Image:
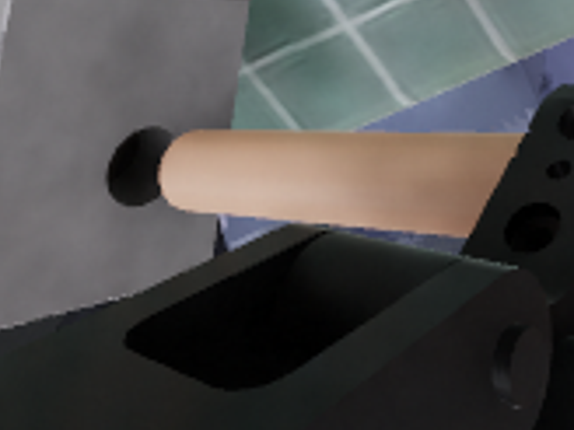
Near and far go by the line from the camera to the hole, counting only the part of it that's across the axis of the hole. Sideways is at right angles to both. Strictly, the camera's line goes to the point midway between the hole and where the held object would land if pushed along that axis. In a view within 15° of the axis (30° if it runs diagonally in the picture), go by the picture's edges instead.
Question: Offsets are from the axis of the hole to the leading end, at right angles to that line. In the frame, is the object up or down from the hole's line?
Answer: It's up from the line in the frame.

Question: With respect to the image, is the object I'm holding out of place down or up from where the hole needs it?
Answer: up

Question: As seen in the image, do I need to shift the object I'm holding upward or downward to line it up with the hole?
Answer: downward

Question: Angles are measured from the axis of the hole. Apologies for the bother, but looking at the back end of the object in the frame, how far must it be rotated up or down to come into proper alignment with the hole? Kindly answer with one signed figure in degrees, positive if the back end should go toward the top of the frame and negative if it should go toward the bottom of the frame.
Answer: -12°
